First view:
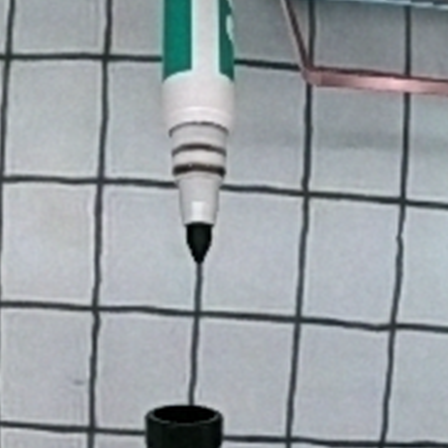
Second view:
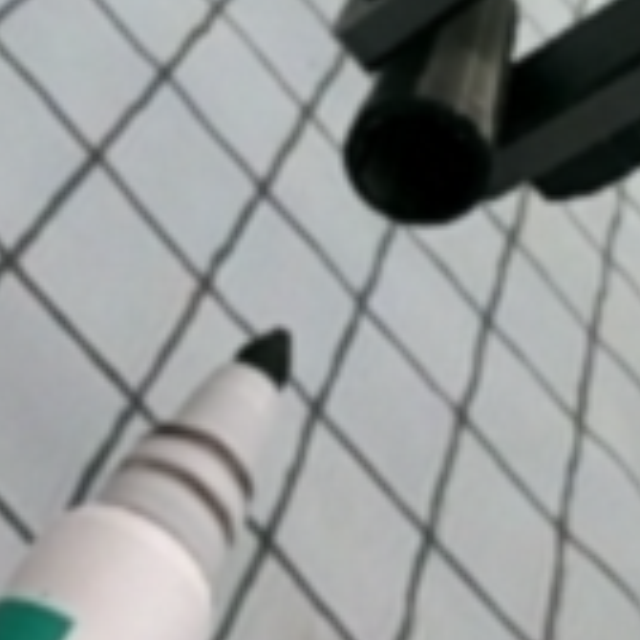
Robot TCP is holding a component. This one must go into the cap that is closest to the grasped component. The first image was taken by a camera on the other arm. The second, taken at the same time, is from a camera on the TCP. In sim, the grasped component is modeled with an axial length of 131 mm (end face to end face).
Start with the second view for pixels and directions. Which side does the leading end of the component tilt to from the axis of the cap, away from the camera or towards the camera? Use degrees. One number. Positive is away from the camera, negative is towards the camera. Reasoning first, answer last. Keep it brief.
If it were straight, the component would be seen about 37° from end-on
It's seen about 51° from end-on
Its tail end leans 51 - 37 = 14° away from the camera, so its leading end points towards the camera
=> -14

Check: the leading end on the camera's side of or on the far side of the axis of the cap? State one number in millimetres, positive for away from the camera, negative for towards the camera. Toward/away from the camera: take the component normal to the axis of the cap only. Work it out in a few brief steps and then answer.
The second view: leading end at (284, 332), cap at (415, 165)
The first view: leading end at (199, 263), cap at (184, 413)
Let g be the gap along the axis, d the offset away from the second view's camera, and s the offset to the right in the second view
s ≈ -6.5 mm
In the second view it looks 19.2 mm out along the axis: 0.49 g + 0.87 d + 0.03 s = 19.2
In the first view it looks 31.3 mm out along the axis: 0.96 g + 0.23 d - 0.14 s = 31.3
Solving: g = 30.4 mm, d = 5.2 mm
=> +5.2

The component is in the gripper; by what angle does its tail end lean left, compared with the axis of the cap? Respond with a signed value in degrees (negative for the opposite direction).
+8
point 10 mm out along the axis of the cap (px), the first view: (184, 366)
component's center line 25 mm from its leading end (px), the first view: (198, 151)
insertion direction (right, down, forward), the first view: [0.00, 0.98, 0.18]
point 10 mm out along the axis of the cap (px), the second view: (400, 210)
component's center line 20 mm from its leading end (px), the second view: (188, 482)
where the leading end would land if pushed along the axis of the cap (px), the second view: (344, 182)
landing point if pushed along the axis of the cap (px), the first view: (197, 404)

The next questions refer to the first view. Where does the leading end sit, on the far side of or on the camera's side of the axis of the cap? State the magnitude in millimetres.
7.9 mm to the far side

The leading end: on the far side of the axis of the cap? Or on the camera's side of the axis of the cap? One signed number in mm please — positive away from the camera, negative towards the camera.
+7.9
